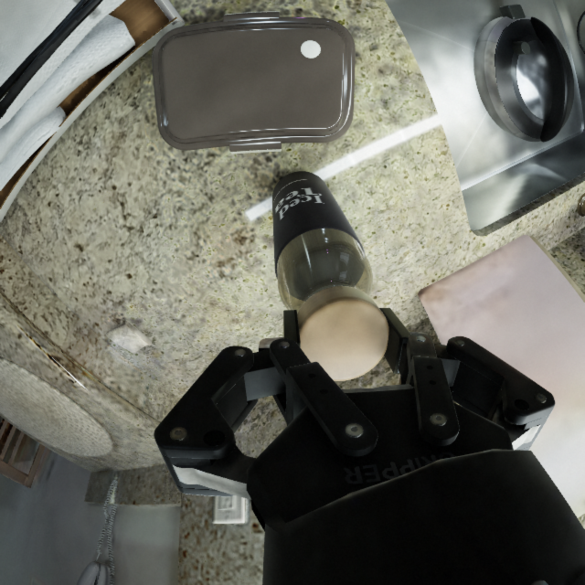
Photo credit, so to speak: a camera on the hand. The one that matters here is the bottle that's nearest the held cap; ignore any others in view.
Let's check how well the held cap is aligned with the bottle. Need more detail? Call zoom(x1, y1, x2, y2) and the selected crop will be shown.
zoom(250, 260, 390, 400)
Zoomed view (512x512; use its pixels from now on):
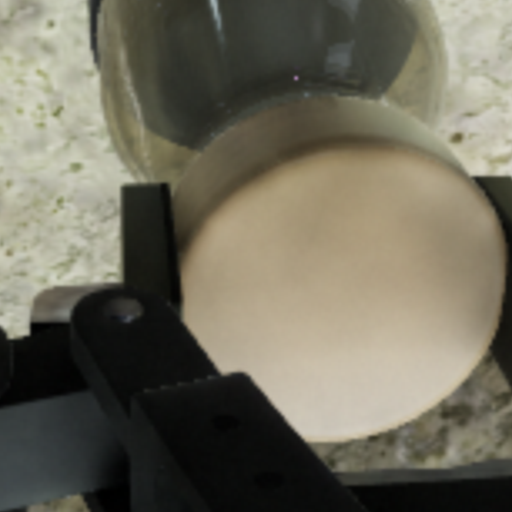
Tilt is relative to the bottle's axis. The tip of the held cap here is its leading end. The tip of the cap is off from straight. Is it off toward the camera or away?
away
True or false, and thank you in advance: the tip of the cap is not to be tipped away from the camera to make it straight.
True
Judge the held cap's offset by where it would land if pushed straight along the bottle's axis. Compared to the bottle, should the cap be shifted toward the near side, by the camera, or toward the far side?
Toward the far side, 3 mm.
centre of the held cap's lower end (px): [319, 240]
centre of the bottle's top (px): [304, 187]
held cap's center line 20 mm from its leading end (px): [343, 303]
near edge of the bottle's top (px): [278, 94]
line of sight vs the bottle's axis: 42.2°
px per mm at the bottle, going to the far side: 4.3
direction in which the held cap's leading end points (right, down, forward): [-0.04, -0.34, 0.94]
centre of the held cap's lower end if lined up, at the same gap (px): [321, 252]
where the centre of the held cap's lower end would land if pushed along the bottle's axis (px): [301, 176]
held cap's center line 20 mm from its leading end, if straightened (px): [344, 334]
